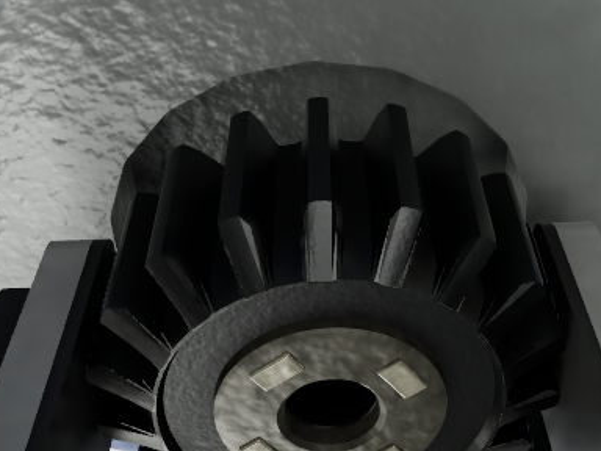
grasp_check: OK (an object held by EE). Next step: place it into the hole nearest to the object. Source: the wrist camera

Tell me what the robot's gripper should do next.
Swing the object's tail end 2° farther from the camera, pivoting on its leading end. Then slide it straight in.
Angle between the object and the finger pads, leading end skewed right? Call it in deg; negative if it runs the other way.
0
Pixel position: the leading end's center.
[327, 265]
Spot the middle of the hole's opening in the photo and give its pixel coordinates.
[322, 233]
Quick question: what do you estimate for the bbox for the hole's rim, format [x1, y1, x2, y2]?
[114, 61, 524, 370]
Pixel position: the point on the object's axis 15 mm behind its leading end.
[330, 359]
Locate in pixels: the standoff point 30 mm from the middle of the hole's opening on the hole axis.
[325, 438]
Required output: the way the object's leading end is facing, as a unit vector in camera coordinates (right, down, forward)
[-0.07, -0.49, 0.87]
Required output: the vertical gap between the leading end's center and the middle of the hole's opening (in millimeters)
5.3
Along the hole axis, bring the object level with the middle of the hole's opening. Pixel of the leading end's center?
[327, 235]
